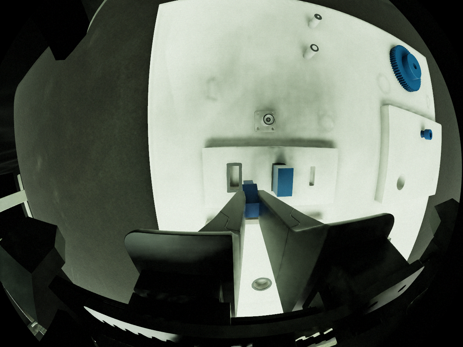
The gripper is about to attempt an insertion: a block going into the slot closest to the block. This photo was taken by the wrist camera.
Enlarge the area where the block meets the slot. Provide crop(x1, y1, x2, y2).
crop(200, 130, 300, 230)
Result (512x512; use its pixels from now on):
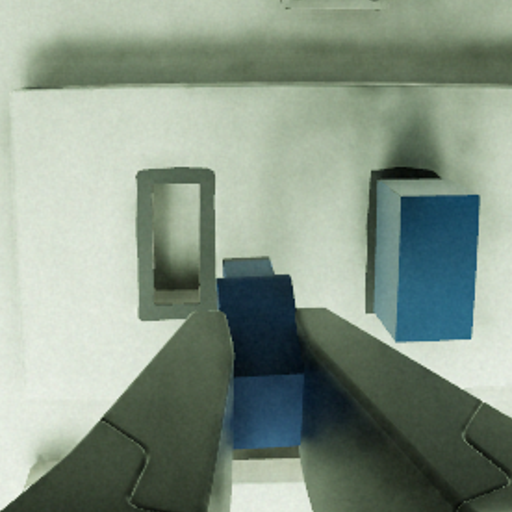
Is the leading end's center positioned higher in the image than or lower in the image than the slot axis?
Lower
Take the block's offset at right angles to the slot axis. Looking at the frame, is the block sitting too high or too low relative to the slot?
Too low
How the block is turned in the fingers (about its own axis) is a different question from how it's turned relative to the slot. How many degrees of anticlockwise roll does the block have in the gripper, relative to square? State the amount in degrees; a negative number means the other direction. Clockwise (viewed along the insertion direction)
1.1
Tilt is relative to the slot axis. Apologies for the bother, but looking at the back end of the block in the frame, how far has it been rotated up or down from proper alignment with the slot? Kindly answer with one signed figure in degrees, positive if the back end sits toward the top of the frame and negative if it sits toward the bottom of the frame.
-7.9°
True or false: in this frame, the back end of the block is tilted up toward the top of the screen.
False
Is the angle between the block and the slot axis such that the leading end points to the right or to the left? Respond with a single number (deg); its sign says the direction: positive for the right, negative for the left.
-1.0
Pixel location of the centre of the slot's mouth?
(176, 245)
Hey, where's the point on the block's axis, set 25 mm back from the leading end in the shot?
(265, 409)
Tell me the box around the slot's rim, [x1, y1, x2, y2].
[150, 182, 201, 305]
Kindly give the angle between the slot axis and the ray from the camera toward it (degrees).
12.6°
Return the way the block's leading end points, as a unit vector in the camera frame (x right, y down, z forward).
[0.00, -0.33, 0.95]
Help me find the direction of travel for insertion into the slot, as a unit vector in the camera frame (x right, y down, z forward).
[0.02, -0.19, 0.98]
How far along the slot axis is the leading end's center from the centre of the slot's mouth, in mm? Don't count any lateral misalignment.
Unclear when looking along the axis: about 12 to 27 mm. A look from the side would settle it.
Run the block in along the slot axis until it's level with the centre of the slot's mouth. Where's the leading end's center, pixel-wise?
(239, 289)
